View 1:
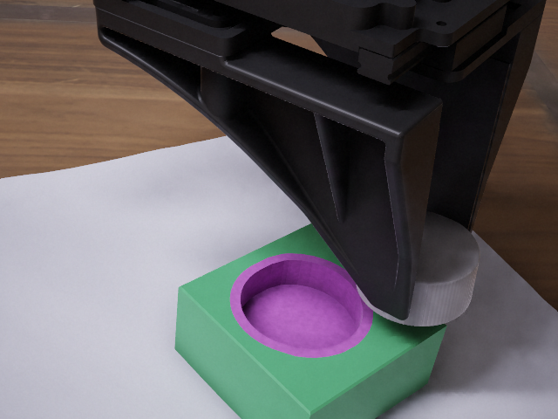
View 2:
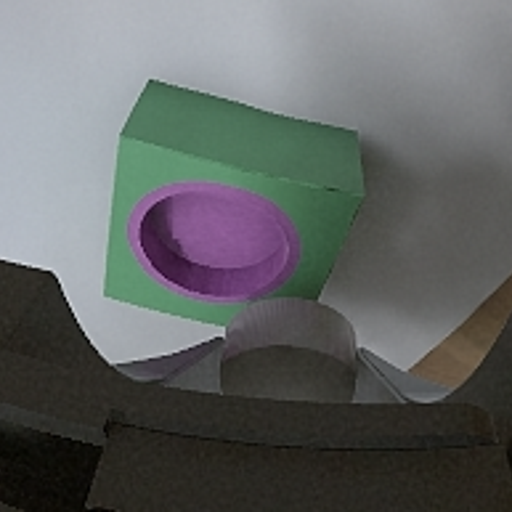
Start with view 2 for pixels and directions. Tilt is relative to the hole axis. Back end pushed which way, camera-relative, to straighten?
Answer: Away from the camera.

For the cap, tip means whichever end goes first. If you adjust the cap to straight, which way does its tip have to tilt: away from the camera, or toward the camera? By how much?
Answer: Toward the camera, 5 degrees

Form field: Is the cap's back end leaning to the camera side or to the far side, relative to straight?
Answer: The back end leans 5° to the camera side.

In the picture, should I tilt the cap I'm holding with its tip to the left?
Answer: Yes

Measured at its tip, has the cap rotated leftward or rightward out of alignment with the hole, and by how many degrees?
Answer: Rightward, 2°

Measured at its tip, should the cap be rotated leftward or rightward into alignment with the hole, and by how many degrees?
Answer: Leftward, 2°

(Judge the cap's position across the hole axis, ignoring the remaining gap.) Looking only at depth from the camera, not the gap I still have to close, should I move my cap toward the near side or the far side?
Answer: Toward the near side.

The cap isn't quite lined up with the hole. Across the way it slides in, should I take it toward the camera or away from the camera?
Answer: toward

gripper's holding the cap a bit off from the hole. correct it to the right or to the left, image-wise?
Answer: to the left
